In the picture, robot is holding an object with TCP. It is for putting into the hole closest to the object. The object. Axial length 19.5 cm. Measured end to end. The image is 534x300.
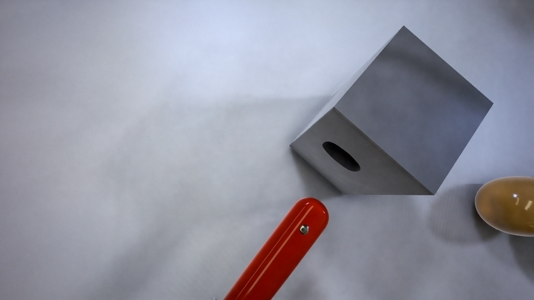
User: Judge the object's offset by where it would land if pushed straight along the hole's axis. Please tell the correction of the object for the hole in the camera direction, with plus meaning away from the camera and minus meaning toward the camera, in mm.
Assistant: +3.9 mm
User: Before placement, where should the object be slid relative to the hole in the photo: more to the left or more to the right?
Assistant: It should be slid more to the left.
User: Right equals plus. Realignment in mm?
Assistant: -6.2 mm
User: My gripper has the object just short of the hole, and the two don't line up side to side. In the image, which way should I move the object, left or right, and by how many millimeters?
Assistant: Left, 6.2 mm
